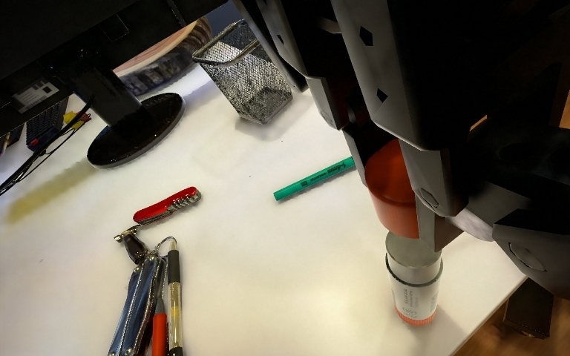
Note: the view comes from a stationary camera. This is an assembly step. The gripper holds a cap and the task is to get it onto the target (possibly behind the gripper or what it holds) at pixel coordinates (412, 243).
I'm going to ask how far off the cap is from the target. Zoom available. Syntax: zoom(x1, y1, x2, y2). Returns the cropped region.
zoom(310, 120, 500, 310)
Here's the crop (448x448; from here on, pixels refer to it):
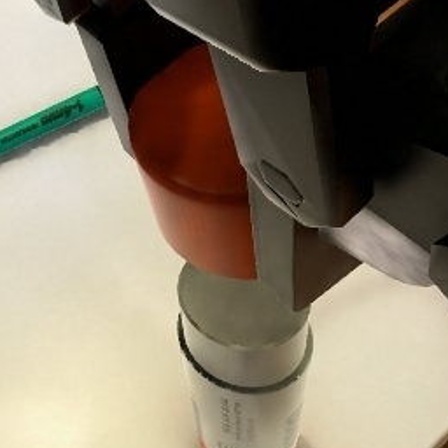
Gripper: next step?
Swing the cap's back end 3° right and 6° farther from the camera, pivoting on its lower end. Then slide it straight on.
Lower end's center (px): (241, 199)
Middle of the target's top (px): (241, 291)
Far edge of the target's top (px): (240, 238)
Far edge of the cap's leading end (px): (239, 129)
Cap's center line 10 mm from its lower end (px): (236, 169)
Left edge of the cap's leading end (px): (153, 200)
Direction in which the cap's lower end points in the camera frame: [0.41, 0.54, 0.74]
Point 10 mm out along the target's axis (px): (241, 267)
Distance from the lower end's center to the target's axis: 0.0005 m
